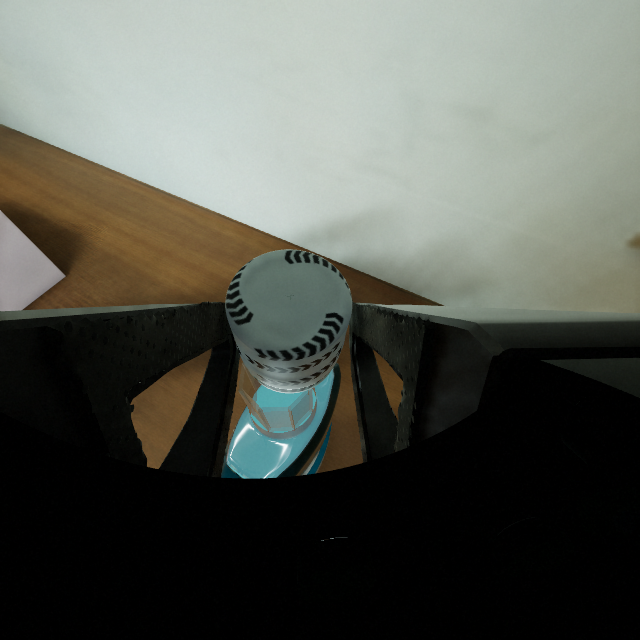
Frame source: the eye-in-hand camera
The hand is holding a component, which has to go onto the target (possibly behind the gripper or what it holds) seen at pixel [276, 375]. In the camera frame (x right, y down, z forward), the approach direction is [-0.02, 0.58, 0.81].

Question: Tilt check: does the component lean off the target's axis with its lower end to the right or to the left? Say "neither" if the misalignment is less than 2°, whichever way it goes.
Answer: neither
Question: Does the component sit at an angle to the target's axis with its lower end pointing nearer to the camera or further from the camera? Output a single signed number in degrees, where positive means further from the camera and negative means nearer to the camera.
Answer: +9
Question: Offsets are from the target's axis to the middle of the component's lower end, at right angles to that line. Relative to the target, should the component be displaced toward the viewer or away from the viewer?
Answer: Toward the viewer
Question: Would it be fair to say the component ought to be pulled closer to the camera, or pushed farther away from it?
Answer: pulled
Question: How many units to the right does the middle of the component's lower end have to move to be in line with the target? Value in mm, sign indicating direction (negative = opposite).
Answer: -7
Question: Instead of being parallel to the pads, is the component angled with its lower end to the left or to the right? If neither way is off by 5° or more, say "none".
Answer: none
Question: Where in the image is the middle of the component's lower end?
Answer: (291, 347)
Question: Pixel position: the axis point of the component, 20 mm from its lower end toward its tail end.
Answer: (290, 321)
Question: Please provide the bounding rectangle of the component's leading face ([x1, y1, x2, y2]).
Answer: [243, 307, 337, 393]
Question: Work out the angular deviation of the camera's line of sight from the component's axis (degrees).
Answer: 21
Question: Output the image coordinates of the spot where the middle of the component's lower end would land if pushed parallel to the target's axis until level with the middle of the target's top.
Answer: (292, 353)
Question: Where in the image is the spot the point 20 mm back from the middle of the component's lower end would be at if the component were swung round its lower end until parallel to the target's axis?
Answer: (286, 312)
